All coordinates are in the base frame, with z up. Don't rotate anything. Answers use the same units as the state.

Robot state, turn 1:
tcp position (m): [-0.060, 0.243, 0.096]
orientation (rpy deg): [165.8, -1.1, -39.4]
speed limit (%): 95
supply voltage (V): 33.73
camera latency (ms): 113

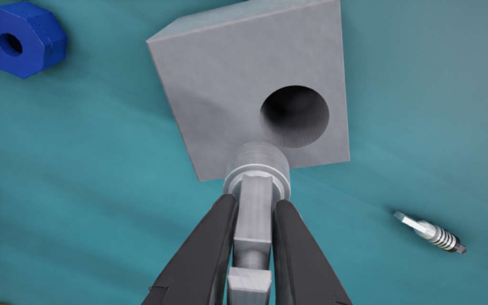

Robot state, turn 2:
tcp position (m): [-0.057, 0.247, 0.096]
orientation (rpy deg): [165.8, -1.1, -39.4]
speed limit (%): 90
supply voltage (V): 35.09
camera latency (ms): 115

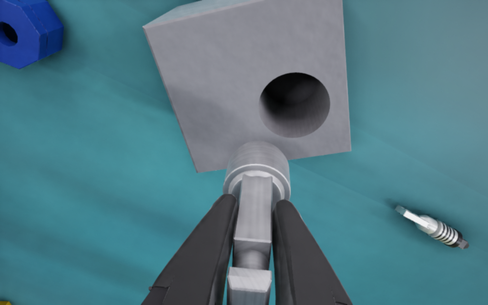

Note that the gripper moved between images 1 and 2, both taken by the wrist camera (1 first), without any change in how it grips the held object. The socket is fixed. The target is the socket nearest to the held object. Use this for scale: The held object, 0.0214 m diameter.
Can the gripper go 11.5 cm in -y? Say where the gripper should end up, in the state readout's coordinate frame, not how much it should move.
[-0.057, 0.132, 0.096]
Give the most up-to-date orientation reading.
[165.8, -1.1, -39.4]
